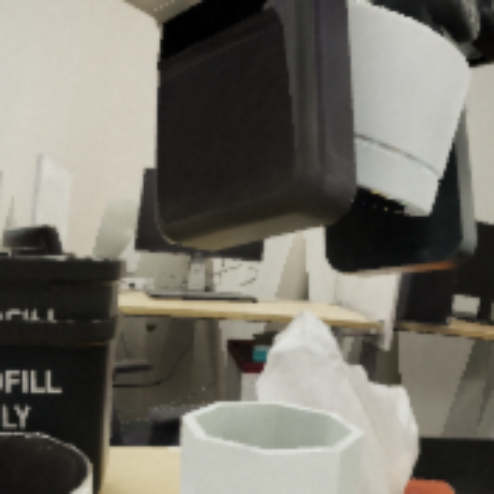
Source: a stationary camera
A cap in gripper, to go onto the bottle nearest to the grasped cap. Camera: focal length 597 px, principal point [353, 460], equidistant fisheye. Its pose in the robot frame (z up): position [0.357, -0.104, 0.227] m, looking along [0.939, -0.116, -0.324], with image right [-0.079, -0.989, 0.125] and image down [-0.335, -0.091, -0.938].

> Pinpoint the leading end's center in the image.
[315, 185]
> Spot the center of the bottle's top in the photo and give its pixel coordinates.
[272, 423]
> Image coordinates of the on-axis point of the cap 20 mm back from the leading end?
[360, 45]
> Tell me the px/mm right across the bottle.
7.5
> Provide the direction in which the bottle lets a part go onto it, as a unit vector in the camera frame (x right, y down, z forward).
[-0.12, 0.94, 0.32]
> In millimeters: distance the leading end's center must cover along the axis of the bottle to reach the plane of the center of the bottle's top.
31.7 mm
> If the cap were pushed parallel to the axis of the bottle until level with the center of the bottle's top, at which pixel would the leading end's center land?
[288, 423]
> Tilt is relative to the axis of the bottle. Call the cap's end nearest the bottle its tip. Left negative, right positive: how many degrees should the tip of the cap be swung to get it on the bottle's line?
9.1°
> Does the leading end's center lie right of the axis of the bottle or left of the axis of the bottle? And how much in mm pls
right, 2.3 mm
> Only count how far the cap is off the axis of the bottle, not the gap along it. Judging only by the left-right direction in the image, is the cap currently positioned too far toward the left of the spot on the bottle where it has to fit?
No
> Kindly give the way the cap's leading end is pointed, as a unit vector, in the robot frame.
[0.03, 0.16, -0.99]
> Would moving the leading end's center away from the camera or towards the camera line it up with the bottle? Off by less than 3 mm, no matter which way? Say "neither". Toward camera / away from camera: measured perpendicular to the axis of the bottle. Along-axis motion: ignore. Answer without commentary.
neither
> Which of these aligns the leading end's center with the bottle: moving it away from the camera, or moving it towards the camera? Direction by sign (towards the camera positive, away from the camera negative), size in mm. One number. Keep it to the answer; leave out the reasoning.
0.7
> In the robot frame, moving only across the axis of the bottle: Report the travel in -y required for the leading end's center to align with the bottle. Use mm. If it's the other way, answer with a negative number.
-2.2
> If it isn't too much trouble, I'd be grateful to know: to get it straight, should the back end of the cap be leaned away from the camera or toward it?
Away
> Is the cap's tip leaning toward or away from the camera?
It's leaning away from the camera.
